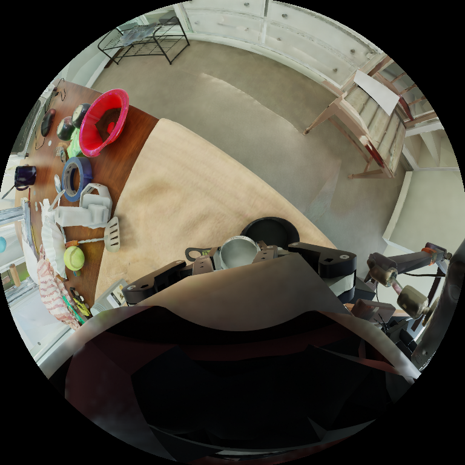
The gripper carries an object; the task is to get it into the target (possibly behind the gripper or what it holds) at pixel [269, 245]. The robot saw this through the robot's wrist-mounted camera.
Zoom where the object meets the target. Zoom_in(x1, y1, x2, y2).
zoom_in(140, 130, 350, 340)
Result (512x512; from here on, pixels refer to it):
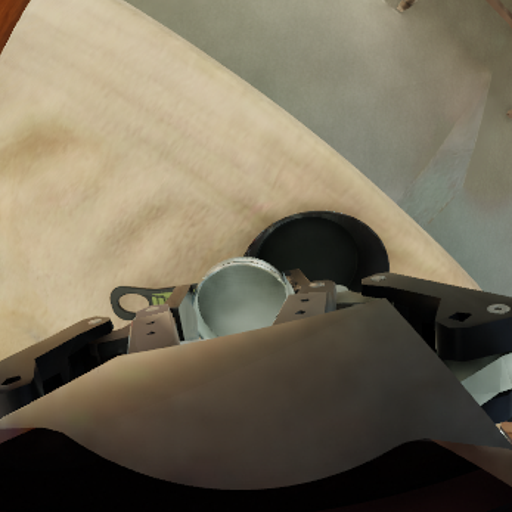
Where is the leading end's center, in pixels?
(243, 301)
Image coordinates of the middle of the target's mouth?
(314, 281)
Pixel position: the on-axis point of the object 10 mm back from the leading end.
(243, 310)
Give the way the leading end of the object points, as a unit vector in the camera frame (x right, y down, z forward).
[0.06, -0.25, 0.97]
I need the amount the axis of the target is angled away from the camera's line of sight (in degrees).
20°
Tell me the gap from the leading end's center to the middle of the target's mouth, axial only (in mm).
52.7 mm
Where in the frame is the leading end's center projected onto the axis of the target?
(333, 316)
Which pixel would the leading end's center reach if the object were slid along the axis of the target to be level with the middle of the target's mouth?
(244, 268)
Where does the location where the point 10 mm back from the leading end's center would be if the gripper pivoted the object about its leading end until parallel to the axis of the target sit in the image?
(243, 310)
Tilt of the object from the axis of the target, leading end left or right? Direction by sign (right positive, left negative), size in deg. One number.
0
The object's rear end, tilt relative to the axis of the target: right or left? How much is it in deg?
0°
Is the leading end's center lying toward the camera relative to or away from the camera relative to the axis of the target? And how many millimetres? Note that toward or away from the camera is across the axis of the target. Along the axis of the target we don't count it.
Toward, 18.0 mm
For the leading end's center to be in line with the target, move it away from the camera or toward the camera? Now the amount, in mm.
Away, 18.0 mm
